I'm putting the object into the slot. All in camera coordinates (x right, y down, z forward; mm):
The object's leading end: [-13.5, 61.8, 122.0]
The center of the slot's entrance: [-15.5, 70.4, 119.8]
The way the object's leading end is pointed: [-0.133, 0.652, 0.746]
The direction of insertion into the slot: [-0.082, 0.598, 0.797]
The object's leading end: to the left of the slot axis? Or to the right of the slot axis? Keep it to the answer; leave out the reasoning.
Right

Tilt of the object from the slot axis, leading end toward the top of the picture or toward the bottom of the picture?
Down

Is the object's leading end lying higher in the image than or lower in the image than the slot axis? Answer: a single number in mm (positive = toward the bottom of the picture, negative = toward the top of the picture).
-8

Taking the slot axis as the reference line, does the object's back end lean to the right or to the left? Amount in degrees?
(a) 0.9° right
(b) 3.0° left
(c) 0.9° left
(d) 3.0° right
d
